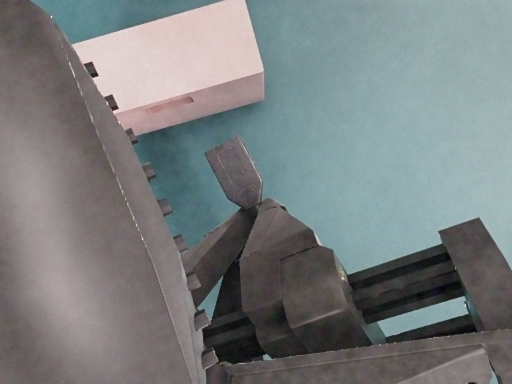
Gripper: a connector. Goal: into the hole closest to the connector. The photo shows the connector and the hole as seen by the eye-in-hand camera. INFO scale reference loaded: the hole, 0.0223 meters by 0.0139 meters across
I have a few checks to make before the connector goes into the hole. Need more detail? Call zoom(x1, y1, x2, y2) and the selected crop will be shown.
zoom(70, 30, 280, 240)
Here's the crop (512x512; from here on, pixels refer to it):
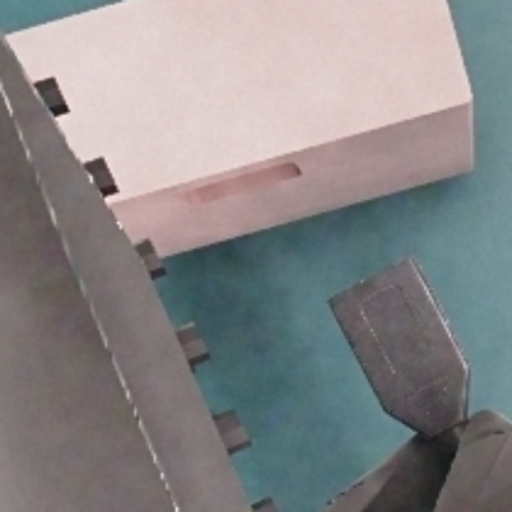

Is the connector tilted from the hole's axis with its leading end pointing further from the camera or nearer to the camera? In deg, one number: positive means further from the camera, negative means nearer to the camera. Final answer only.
0

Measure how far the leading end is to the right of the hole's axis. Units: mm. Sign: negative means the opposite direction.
18.1

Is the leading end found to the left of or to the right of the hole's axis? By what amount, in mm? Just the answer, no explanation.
Right, 18.1 mm

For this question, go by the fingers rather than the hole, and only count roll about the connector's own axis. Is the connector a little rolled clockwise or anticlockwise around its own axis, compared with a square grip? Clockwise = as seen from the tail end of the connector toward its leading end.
Clockwise

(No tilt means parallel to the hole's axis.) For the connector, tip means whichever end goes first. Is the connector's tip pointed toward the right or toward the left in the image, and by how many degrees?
Toward the left, 12°

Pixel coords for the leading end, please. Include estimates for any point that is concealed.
(370, 277)

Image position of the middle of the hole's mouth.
(240, 184)

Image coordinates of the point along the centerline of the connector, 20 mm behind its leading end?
(421, 376)

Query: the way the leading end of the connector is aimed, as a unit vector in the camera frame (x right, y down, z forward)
[-0.46, -0.89, -0.04]

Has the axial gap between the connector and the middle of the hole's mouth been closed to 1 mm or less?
No

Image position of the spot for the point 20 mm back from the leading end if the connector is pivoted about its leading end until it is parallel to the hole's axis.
(400, 384)

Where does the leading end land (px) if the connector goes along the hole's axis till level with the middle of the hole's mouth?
(337, 156)
